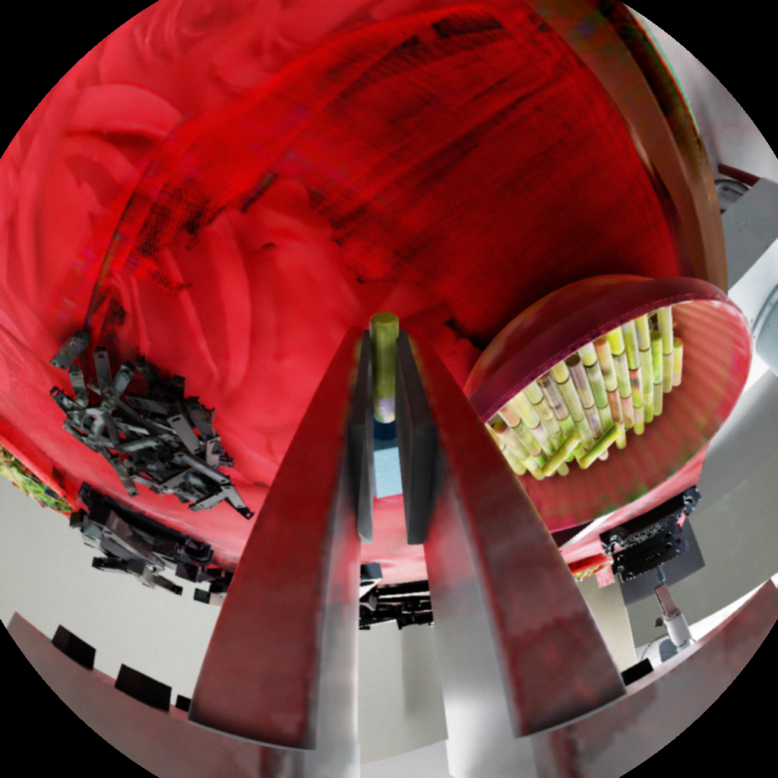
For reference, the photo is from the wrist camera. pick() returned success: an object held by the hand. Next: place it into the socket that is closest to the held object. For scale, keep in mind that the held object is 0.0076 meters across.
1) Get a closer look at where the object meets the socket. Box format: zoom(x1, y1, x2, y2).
zoom(310, 290, 470, 450)
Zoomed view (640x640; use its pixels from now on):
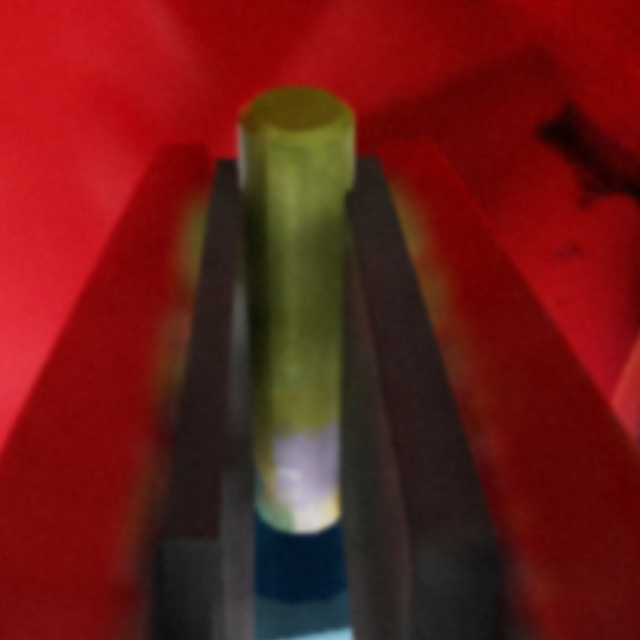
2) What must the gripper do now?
It's lined up and straight, so push it straight in.
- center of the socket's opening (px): [298, 541]
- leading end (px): [300, 504]
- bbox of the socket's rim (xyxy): [223, 483, 374, 604]
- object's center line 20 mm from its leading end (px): [298, 315]
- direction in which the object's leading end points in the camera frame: [0.00, 0.74, 0.68]
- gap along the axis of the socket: 2 mm
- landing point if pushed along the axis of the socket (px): [300, 524]
